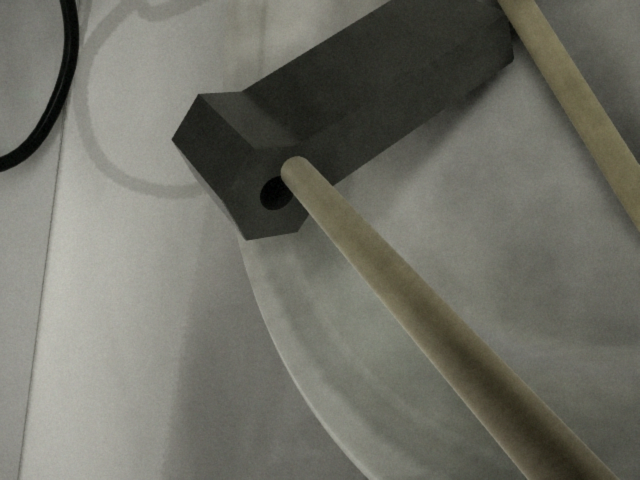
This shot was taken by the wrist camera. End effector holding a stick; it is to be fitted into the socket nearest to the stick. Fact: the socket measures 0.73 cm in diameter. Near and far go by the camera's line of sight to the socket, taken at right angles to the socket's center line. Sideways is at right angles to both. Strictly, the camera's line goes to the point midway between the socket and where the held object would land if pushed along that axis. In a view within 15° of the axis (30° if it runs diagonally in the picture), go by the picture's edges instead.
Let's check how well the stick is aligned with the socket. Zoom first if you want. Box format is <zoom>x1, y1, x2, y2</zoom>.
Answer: <zoom>180, 10, 410, 240</zoom>
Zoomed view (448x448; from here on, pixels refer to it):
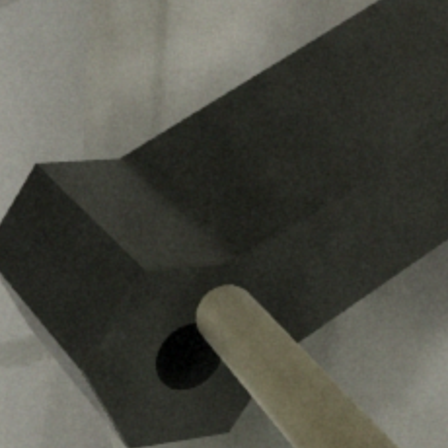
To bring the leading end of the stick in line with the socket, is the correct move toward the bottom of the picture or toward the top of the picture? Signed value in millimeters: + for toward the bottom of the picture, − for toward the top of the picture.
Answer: 5.2
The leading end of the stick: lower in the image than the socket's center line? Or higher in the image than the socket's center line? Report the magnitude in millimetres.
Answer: Higher, 5.2 mm
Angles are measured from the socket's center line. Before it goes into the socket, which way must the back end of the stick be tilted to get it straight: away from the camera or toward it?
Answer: The back end must be tilted 12° away from the camera.
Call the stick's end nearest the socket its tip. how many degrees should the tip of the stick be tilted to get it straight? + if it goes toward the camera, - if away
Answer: +12°
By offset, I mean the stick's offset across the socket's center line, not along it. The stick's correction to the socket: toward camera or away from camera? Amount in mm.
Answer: Away from camera, 8.7 mm.
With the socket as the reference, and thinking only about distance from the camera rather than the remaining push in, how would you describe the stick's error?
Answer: Closer to the camera than the target
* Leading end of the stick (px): (224, 312)
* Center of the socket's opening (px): (189, 356)
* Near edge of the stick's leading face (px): (204, 292)
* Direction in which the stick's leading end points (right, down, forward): [-0.33, -0.42, 0.84]
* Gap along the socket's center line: 9.9 mm
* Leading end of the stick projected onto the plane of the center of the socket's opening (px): (175, 267)
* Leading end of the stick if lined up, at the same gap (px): (236, 405)
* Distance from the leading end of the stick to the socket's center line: 10.1 mm
